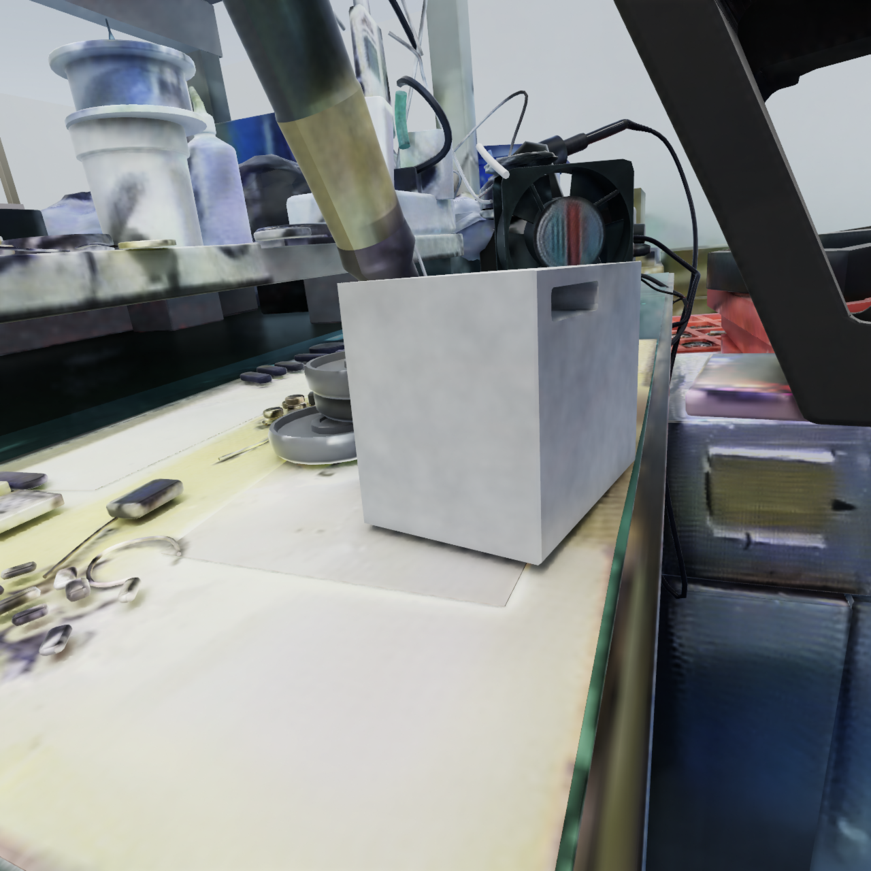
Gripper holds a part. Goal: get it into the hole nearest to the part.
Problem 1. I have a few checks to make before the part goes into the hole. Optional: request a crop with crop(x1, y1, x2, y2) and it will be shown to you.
crop(430, 200, 800, 570)
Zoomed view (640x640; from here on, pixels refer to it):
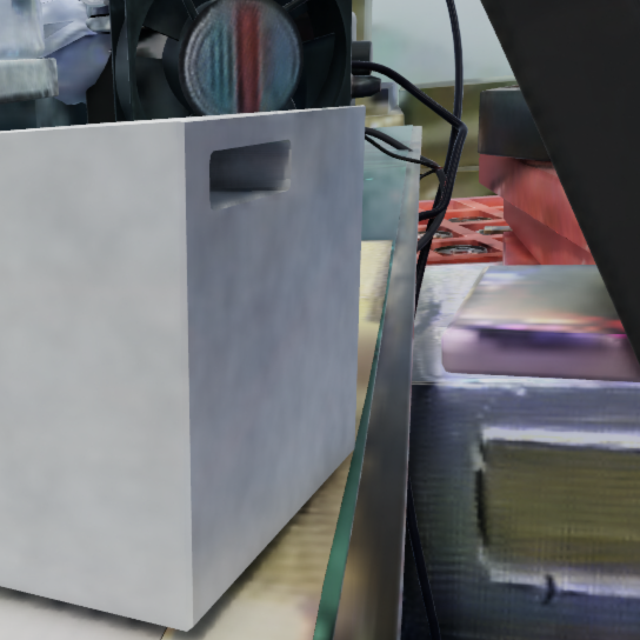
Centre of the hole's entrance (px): (254, 172)
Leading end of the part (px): (462, 315)
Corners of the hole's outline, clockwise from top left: (209, 151), (291, 139), (290, 189), (209, 212)
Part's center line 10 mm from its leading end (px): (568, 317)
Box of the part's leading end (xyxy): [438, 263, 482, 376]
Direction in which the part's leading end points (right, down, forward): [-0.83, -0.07, 0.56]

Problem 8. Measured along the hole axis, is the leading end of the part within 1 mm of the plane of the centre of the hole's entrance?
No
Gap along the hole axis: 21.3 mm
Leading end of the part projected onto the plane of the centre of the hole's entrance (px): (268, 306)
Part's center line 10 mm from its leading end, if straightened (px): (568, 320)

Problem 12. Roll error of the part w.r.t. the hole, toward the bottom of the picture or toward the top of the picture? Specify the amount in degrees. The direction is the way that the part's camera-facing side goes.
Down, 8°

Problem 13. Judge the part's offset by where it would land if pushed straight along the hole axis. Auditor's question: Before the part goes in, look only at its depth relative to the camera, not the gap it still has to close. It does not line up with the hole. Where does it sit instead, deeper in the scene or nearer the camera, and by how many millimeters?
Deeper in the scene, 7.1 mm

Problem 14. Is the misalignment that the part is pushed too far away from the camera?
Yes

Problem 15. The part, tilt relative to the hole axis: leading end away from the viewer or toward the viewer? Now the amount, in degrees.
0°

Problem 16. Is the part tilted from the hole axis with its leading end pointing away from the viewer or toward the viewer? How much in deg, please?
0°

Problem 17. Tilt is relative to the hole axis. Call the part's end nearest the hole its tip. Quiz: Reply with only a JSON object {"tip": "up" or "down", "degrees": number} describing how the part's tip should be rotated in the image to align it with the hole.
{"tip": "up", "degrees": 2}
